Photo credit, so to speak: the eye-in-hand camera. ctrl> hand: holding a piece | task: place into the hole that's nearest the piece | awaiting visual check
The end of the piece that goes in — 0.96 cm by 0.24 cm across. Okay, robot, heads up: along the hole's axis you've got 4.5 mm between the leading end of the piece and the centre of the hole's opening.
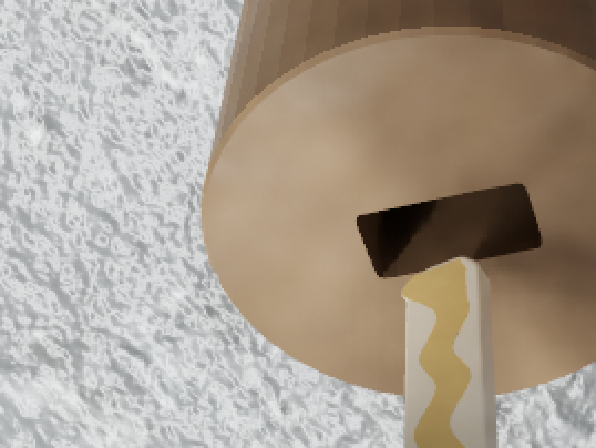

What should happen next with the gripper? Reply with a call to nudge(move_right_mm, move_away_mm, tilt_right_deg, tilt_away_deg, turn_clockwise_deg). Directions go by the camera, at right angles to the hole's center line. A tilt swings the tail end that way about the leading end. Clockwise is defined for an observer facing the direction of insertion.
nudge(0.4, 0.0, -1, 0, 12)

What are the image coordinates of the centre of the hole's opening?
(449, 231)

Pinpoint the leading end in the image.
(445, 270)

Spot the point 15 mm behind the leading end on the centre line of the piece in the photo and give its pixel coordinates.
(447, 420)

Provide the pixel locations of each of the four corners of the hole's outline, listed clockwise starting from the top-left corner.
(352, 215), (524, 181), (545, 247), (378, 280)
